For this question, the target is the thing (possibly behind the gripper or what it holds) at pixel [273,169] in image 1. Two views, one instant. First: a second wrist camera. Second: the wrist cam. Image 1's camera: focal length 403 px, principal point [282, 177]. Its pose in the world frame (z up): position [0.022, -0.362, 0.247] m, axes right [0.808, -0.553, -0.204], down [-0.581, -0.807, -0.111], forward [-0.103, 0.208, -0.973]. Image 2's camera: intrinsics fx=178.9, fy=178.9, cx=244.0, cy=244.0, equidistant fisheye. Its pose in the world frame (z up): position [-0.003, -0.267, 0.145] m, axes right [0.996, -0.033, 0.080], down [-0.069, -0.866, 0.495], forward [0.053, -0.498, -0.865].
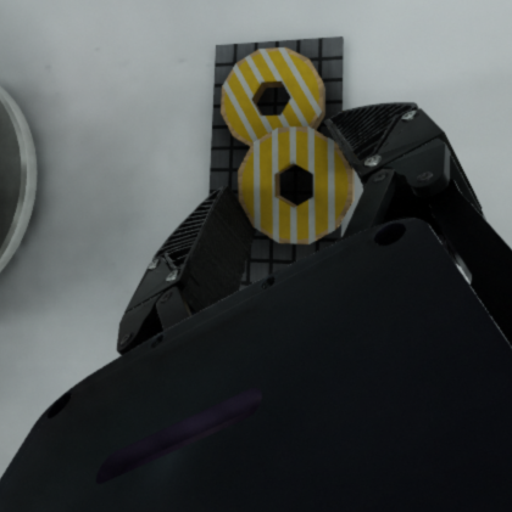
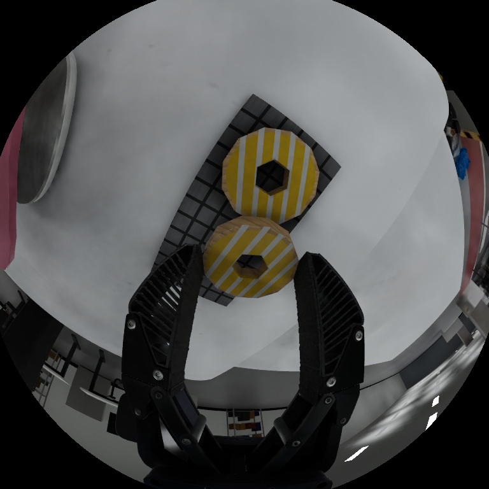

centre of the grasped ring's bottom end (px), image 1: [298, 184]
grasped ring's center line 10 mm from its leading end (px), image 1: [293, 185]
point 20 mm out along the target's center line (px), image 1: [264, 164]
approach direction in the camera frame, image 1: [0.20, 0.11, 0.97]
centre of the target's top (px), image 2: [235, 222]
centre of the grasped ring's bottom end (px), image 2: [250, 256]
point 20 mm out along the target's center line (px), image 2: [236, 236]
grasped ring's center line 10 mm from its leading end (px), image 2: [250, 267]
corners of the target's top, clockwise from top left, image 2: [252, 92], [342, 167], [226, 307], [149, 273]
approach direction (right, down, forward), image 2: [-0.08, -0.49, 0.87]
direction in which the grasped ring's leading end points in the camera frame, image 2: [0.03, -0.57, 0.82]
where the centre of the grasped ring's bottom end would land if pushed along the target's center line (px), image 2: [247, 244]
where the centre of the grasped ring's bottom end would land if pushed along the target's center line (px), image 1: [302, 187]

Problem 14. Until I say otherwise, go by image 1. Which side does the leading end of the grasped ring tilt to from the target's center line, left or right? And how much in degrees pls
2° right

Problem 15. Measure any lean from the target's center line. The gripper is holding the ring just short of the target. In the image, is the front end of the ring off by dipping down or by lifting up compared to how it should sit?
up

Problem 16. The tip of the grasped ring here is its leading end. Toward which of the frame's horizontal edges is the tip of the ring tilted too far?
Toward the top edge

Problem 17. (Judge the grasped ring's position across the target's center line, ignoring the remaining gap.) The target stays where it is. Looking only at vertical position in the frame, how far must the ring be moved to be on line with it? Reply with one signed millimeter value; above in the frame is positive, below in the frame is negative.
+9.7 mm

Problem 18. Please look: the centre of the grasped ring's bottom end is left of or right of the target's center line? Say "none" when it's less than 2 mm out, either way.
right
